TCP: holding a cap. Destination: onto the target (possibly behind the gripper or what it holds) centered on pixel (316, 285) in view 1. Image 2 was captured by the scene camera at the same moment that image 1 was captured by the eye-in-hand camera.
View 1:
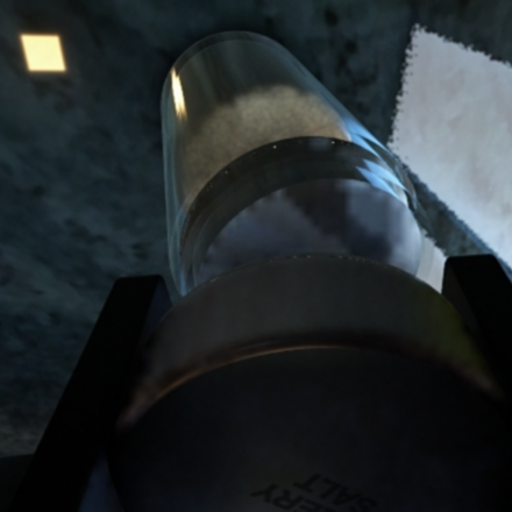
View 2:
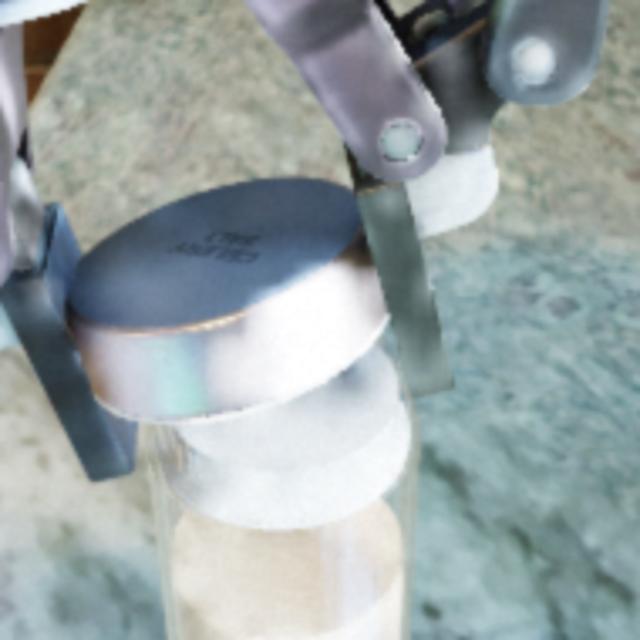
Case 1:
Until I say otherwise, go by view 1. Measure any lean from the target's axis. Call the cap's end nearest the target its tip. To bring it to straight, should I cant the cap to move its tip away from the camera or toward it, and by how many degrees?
Tip toward the camera, 11°
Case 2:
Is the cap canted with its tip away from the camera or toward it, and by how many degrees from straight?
Tip away from the camera, 11°
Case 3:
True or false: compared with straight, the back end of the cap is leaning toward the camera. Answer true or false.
true
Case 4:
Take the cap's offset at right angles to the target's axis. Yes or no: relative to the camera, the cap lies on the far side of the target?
Yes
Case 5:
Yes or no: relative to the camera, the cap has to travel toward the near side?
Yes
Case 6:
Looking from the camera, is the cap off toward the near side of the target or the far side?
Far side
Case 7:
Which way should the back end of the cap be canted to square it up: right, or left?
It should be canted right.
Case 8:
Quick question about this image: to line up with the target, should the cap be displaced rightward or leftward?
It should be displaced rightward.
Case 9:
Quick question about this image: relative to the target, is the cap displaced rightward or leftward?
It's displaced leftward.
